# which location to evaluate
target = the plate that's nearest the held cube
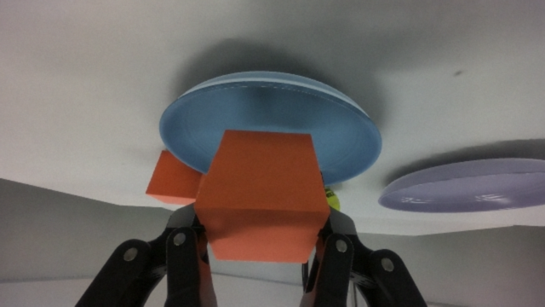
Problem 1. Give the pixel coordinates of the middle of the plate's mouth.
(269, 161)

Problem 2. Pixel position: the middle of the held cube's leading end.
(267, 163)

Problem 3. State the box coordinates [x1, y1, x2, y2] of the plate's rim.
[162, 87, 377, 189]

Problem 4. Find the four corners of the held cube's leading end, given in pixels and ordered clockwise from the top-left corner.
(224, 128), (311, 133), (298, 189), (233, 186)

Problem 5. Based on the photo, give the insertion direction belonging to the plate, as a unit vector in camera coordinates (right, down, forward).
[0.08, -0.89, 0.45]

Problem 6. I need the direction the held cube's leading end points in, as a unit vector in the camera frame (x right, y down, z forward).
[0.02, -0.65, 0.76]

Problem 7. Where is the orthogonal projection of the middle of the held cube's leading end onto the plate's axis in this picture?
(267, 178)

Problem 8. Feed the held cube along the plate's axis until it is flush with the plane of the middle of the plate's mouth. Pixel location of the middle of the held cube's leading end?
(268, 144)

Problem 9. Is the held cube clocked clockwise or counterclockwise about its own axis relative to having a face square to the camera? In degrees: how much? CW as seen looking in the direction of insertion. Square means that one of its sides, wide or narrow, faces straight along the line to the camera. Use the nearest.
Counterclockwise, 1°

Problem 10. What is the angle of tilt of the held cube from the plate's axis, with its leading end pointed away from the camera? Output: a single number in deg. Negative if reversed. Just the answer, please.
22

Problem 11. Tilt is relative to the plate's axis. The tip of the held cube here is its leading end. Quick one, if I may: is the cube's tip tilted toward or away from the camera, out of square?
Away

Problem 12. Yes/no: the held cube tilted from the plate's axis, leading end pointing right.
No

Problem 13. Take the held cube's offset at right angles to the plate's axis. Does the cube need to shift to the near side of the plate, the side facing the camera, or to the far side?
far

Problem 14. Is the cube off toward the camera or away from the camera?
toward the camera
